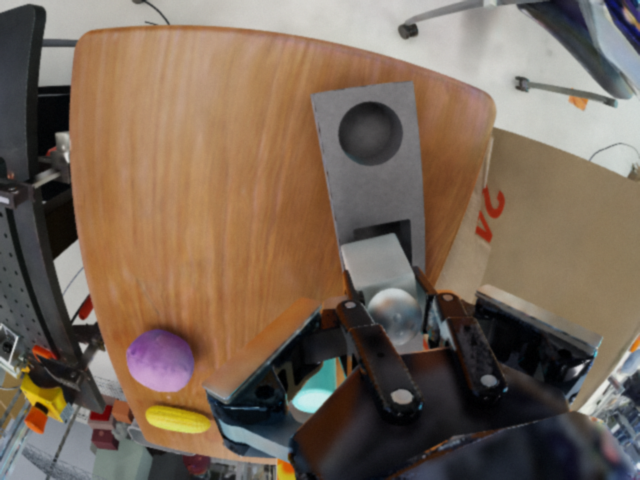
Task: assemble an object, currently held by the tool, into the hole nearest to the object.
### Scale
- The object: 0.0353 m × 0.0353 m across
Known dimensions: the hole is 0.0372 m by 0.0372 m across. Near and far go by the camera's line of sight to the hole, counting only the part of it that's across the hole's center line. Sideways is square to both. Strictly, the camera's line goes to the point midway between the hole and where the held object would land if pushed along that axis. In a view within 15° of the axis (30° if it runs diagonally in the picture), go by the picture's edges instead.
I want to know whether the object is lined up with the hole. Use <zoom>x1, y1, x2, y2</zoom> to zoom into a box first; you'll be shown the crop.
<zoom>260, 170, 480, 390</zoom>
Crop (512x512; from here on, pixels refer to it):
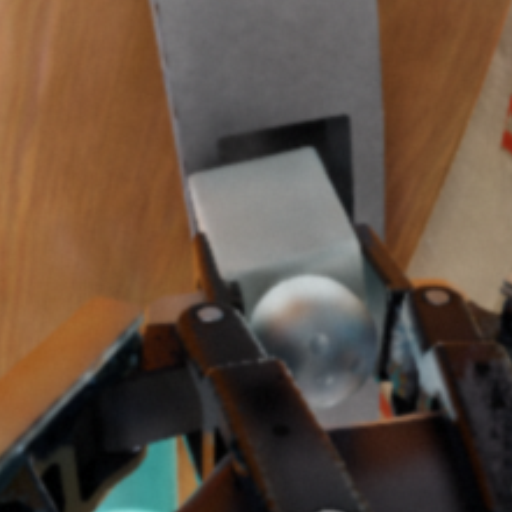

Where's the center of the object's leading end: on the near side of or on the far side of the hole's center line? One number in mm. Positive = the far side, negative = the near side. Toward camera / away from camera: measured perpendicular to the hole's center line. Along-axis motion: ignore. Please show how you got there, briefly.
Leading end at [262, 218], hole at [289, 185]
Gap along the axis ≈ 4.8 mm
Pushed straight in, it lands at [258, 209]
Its miss has a component of 9.5 px to the far side
Scale that way ≈ 2.99 px/mm
Offset = 9.5 / 2.99 = 3.2 mm
Answer: 3.2

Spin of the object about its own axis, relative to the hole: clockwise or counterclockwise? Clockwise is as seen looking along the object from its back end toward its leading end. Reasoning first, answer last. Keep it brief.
Across its leading end, its midline runs from [200, 232] to [323, 203]
Matched to the hole, that would run from [199, 229] to [323, 207]
So it's rolled about 3° counterclockwise
Answer: Counterclockwise

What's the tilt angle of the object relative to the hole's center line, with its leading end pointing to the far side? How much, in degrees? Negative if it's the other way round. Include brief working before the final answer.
If it were straight, the object would be seen about 34° from end-on
It's seen about 23° from end-on
Its back end leans 34 - 23 = 11° to the near side, so its leading end points to the far side
Answer: 11

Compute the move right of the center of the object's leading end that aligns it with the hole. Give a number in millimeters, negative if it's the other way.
10.7

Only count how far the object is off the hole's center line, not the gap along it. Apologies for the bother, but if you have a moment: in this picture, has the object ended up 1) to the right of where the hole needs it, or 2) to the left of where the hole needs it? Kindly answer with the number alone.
2

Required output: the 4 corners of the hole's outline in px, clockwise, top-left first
[216, 138], [349, 113], [354, 227], [232, 252]

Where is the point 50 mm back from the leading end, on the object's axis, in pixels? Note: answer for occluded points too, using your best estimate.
[296, 303]

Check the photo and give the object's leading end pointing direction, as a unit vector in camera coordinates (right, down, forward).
[0.01, -0.29, 0.96]
